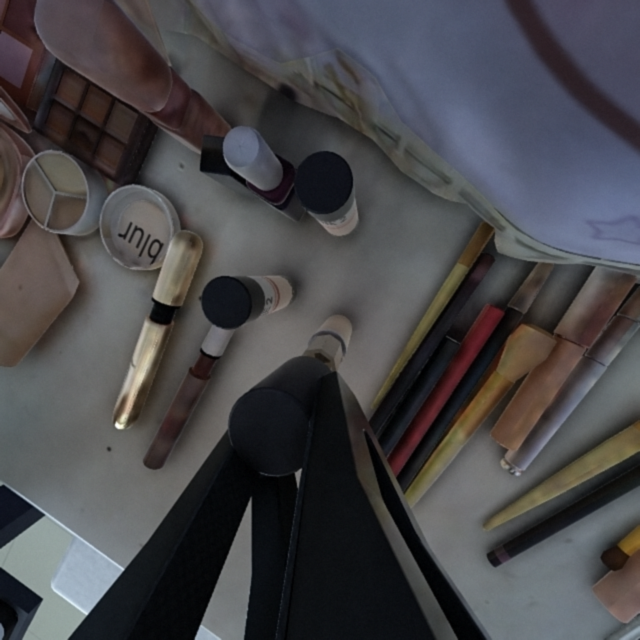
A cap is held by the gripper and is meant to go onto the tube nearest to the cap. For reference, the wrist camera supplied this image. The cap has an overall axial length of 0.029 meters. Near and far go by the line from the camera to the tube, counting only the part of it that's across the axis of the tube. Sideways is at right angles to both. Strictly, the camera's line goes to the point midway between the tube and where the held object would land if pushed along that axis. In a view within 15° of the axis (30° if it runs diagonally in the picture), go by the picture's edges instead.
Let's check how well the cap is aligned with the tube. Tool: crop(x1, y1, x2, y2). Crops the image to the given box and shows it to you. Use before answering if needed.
crop(200, 330, 370, 500)
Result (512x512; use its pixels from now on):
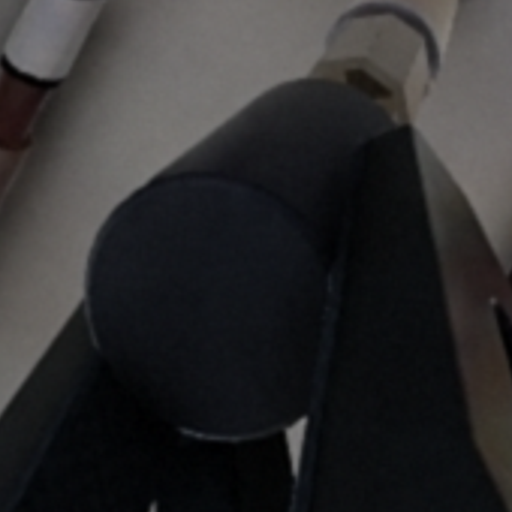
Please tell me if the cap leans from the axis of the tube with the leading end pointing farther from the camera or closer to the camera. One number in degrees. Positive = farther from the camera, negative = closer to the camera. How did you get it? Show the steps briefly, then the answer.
If it were straight, the cap would be seen about 24° from end-on
It's seen about 23° from end-on
Its rear end leans 24 - 23 = 1° closer to the camera, so its leading end points farther from the camera
Answer: 1
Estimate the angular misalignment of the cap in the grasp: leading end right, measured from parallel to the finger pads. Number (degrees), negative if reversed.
0
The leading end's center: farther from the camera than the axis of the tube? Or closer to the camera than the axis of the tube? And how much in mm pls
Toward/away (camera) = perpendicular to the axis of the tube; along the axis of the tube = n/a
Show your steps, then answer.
Leading end at [319, 171], tube at [349, 115]
Gap along the axis ≈ 17.1 mm
Pushed straight on, it lands at [349, 116]
Its miss has a component of 1.1 px farther from the camera
Scale that way ≈ 8.31 px/mm
Offset = 1.1 / 8.31 = 0.1 mm
Answer: 0.1 mm farther
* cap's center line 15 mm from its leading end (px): [272, 230]
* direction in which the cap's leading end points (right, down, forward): [0.20, -0.11, 0.97]
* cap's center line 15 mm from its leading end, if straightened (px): [282, 238]
